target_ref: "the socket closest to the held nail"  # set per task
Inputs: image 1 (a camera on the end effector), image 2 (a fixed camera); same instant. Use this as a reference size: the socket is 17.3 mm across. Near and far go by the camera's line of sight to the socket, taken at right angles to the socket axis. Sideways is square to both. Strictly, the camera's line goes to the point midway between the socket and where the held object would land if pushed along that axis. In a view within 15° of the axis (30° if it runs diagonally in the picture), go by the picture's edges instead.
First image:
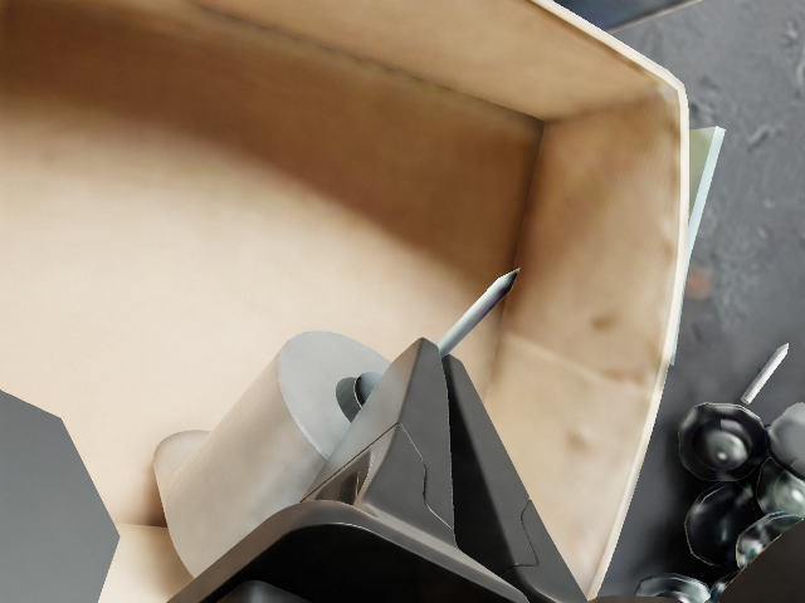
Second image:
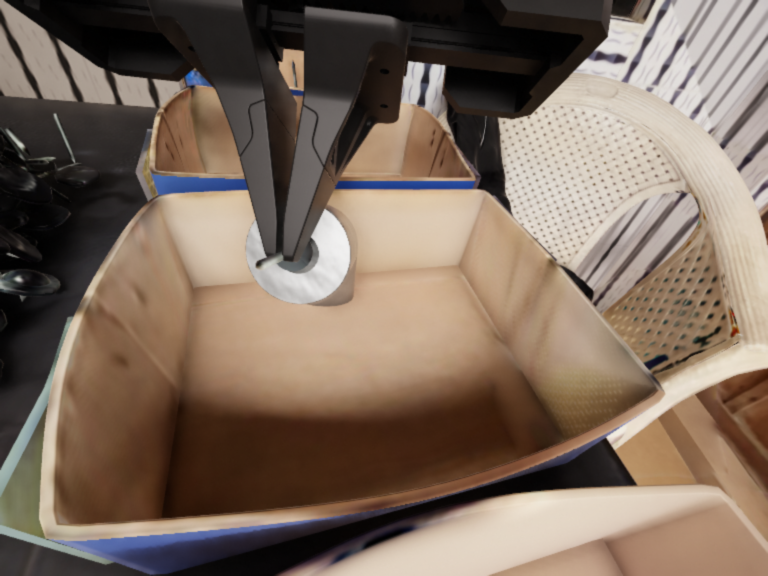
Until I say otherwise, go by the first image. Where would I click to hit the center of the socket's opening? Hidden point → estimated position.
(370, 409)
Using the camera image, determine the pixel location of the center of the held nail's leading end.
(384, 407)
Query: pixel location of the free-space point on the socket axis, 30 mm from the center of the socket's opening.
(464, 310)
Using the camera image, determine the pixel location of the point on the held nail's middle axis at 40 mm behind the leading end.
(515, 268)
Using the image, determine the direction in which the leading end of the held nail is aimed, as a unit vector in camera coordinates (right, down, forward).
[-0.61, 0.68, 0.40]
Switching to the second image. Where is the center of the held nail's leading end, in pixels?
(293, 251)
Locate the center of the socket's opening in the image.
(298, 253)
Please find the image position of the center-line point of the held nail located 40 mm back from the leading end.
(258, 266)
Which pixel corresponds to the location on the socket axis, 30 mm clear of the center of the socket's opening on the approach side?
(276, 263)
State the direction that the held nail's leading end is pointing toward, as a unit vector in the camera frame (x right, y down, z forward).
[-0.01, -0.22, 0.98]
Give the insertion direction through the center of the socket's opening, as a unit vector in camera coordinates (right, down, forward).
[-0.01, -0.21, 0.98]
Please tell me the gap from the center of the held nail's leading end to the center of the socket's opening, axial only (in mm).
3 mm
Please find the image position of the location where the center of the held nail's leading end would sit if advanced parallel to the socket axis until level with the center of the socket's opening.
(294, 250)
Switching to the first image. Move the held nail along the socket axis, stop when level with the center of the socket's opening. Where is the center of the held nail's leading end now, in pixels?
(376, 415)
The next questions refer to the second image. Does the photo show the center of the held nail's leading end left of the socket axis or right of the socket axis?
Left
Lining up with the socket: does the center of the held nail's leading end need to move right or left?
Right
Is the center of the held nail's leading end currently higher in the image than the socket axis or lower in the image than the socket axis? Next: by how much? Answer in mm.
Higher, 1 mm
